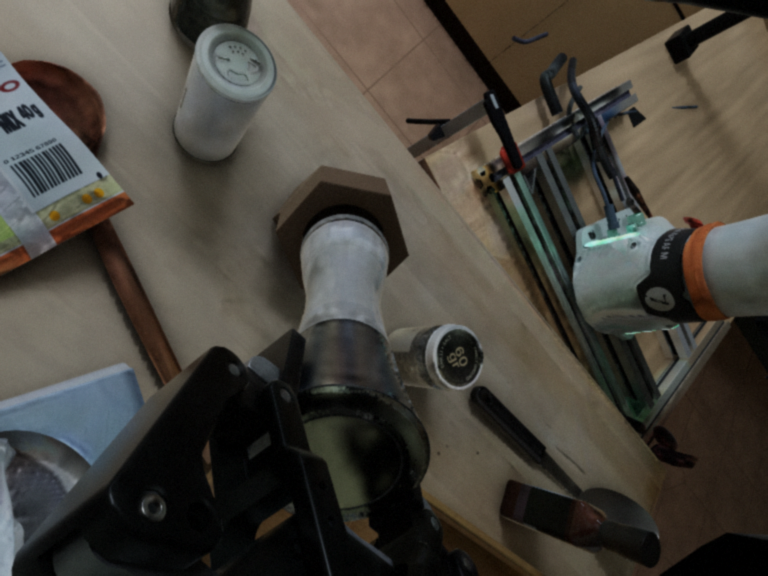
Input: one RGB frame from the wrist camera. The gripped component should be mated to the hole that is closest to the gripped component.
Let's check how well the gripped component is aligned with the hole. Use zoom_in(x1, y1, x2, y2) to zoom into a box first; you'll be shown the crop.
zoom_in(140, 140, 540, 540)
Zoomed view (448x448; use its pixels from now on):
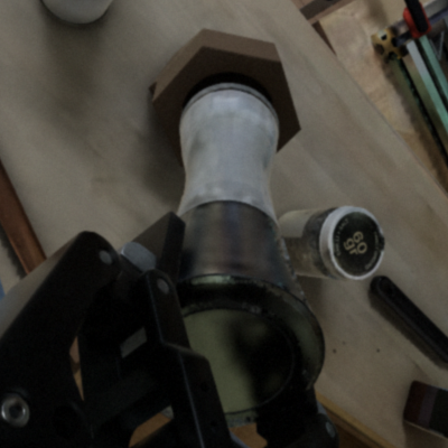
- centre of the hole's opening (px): x=228, y=116
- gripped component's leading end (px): x=229, y=130
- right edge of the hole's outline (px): x=275, y=113
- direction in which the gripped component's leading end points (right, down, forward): [-0.06, -0.44, 0.90]
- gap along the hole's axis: 28 mm
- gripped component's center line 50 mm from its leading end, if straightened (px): x=232, y=169
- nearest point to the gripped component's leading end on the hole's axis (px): x=230, y=134
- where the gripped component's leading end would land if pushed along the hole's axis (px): x=228, y=113
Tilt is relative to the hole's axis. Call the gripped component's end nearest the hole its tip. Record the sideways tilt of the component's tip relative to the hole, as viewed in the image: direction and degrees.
Right, 2°
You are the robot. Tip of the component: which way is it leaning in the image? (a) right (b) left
a
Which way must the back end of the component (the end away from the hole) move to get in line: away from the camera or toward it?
Away from the camera
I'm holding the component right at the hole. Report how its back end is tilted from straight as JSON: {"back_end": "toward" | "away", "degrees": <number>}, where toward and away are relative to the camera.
{"back_end": "toward", "degrees": 4}
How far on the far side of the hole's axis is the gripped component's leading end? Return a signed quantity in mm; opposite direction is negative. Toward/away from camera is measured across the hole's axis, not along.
-3
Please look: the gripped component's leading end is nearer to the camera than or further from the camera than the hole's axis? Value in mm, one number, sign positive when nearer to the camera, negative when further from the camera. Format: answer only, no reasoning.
+3
